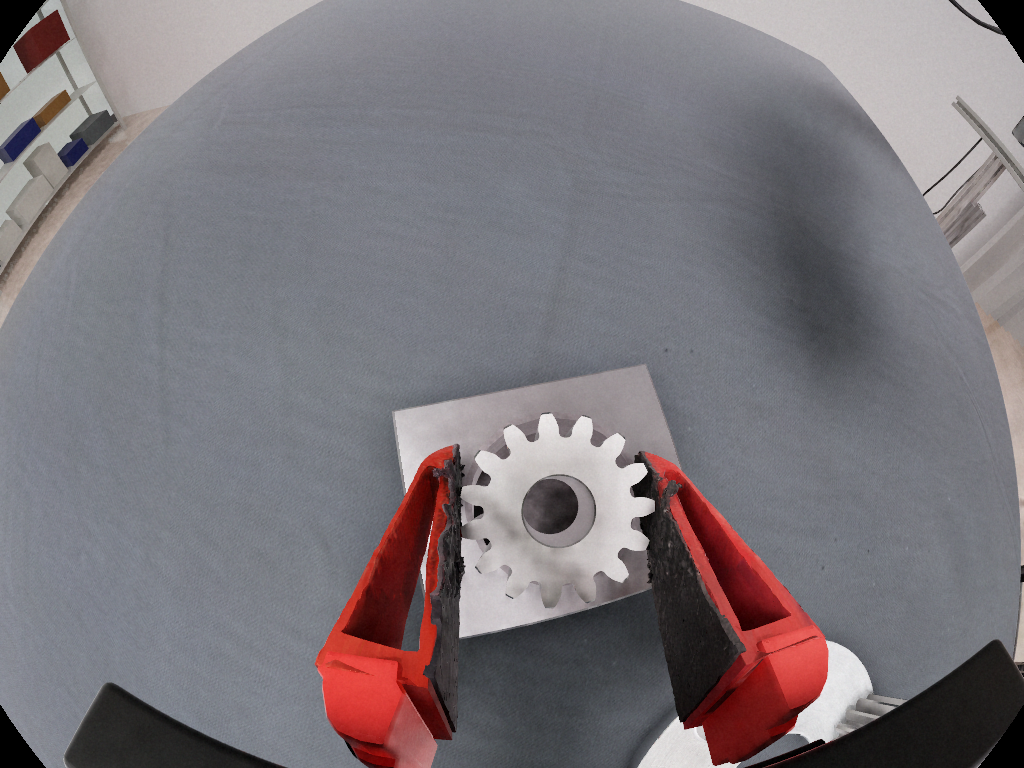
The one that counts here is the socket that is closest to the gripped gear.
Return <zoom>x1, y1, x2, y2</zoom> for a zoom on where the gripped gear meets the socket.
<zoom>350, 350, 650, 650</zoom>
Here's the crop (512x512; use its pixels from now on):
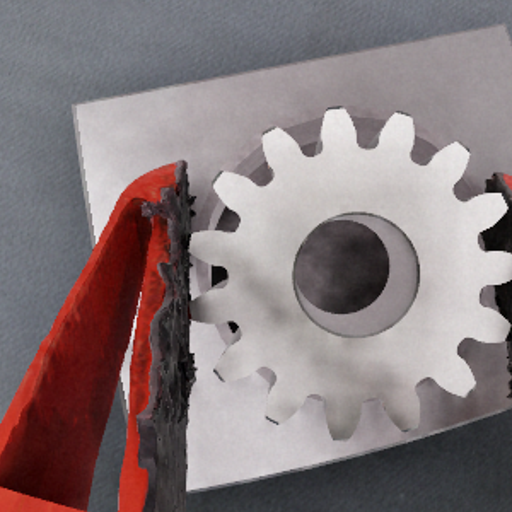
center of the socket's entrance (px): (351, 249)
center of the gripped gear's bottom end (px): (342, 267)
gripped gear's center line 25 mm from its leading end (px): (356, 275)
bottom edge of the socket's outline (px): (354, 393)
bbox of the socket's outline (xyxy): [208, 115, 486, 392]
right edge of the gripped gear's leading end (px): (473, 263)
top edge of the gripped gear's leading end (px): (340, 133)

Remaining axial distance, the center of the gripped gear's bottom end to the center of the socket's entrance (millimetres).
Can't tell exactly when looking along the axis: about 0 to 12 mm. A look from the side would help.
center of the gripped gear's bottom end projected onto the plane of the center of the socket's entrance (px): (337, 270)
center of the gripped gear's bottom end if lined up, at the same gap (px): (355, 246)
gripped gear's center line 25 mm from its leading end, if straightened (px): (372, 242)

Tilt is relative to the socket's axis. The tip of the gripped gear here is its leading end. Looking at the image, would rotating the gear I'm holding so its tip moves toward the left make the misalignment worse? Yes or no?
No

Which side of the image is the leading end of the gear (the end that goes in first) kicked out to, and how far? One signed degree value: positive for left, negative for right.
-5°

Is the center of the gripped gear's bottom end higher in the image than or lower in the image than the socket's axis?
lower

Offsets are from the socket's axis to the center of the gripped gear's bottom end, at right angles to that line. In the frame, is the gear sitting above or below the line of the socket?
Below

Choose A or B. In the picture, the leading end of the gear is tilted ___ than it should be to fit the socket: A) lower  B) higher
B

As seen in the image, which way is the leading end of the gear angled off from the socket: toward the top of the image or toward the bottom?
top
